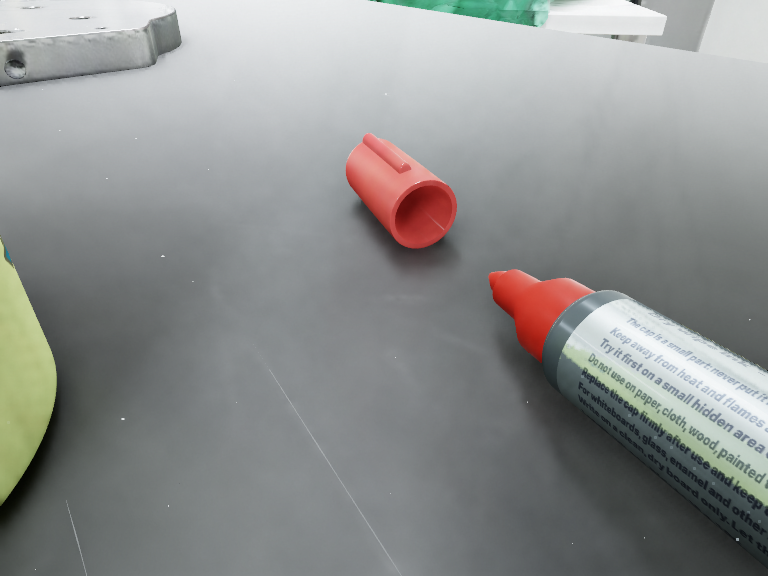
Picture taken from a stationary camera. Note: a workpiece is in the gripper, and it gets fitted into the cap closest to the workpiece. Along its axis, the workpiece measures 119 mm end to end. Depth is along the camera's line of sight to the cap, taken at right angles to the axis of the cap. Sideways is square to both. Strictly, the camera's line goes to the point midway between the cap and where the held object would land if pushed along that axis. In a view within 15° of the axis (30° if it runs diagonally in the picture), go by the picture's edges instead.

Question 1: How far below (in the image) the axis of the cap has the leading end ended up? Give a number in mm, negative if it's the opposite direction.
-0.5
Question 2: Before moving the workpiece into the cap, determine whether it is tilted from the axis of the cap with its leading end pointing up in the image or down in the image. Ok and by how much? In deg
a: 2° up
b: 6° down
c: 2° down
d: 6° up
b
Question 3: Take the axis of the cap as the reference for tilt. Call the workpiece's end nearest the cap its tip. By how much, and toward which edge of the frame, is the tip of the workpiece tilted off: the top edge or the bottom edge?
6° toward the bottom edge
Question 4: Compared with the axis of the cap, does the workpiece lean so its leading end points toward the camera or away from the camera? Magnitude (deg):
5° away
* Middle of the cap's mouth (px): (424, 215)
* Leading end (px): (490, 275)
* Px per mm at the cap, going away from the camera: 3.3
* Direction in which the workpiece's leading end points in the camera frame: [-0.39, -0.40, 0.83]
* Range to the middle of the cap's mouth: 12.9 cm
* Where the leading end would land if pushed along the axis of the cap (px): (425, 213)
